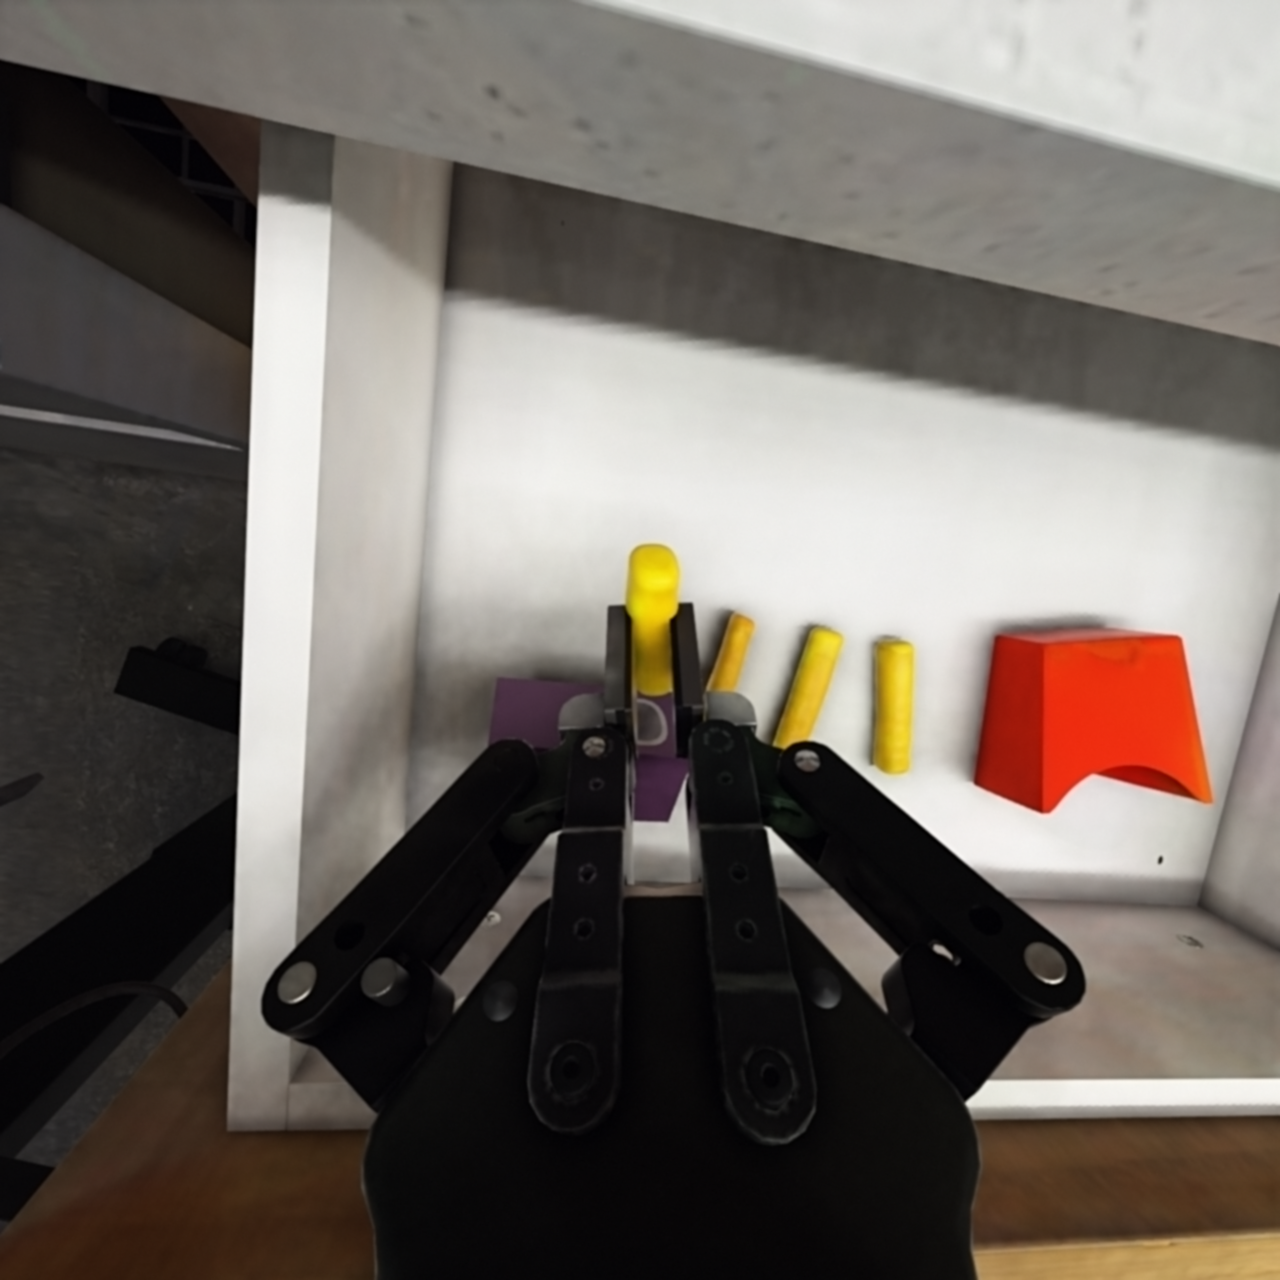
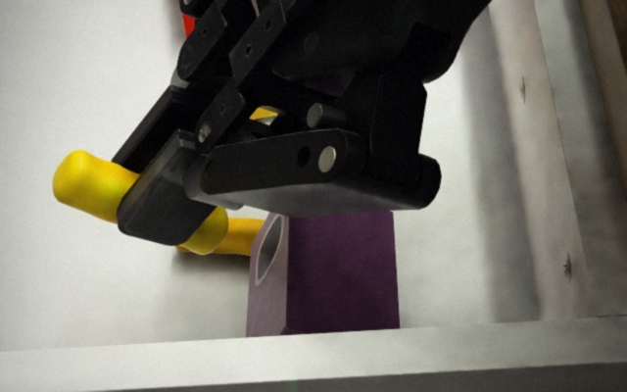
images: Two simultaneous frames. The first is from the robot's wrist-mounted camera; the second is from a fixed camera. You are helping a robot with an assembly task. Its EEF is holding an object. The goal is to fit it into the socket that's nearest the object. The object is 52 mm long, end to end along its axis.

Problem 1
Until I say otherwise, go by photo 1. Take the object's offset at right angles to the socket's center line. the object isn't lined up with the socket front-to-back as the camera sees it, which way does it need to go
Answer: forward, toward the camera
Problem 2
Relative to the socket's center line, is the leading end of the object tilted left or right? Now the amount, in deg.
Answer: right, 9 deg
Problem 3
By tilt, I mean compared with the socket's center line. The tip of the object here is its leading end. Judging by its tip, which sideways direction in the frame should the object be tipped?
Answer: Left
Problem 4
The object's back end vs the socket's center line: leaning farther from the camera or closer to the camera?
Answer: closer
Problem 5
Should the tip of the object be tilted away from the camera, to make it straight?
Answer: No
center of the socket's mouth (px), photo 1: (636, 719)
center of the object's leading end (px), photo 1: (652, 680)
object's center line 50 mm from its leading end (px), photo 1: (653, 564)
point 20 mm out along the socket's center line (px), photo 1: (649, 672)
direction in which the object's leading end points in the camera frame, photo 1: [0.01, 0.62, 0.79]
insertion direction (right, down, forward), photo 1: [-0.20, 0.79, 0.58]
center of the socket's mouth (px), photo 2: (269, 247)
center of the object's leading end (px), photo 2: (218, 232)
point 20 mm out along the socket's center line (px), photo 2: (204, 225)
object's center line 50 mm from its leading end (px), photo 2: (69, 175)
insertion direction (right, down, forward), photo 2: [0.91, 0.32, 0.26]
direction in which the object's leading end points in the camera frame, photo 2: [0.76, 0.32, 0.57]
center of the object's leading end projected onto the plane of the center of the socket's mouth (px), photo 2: (265, 248)
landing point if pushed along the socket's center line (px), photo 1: (643, 713)
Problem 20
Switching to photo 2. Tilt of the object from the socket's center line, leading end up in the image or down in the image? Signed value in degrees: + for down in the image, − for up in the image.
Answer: 2
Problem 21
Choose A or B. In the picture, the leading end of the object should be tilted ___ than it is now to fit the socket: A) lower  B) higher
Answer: B
